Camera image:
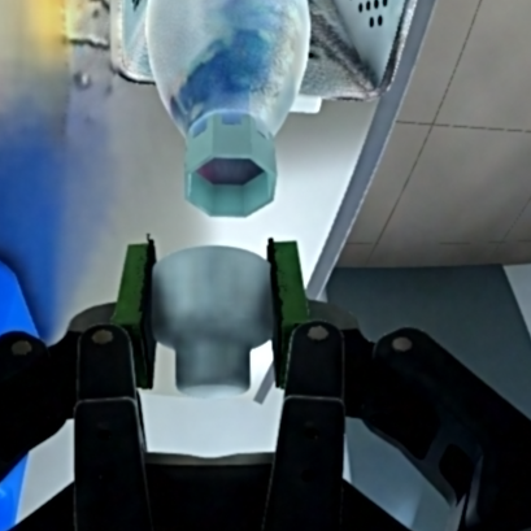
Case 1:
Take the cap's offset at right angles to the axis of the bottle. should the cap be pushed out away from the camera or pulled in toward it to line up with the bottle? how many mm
pulled in toward the camera, 13.0 mm

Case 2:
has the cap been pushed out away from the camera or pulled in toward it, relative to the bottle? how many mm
pushed out away from the camera, 13.0 mm

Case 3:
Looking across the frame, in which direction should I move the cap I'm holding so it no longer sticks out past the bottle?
To the right.

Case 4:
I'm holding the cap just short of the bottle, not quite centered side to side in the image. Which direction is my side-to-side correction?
Rightward.

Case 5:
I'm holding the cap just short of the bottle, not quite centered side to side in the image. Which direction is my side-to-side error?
Leftward.

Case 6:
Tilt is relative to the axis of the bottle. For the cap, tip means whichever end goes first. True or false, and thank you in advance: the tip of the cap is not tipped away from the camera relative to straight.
True

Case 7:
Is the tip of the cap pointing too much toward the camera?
Yes
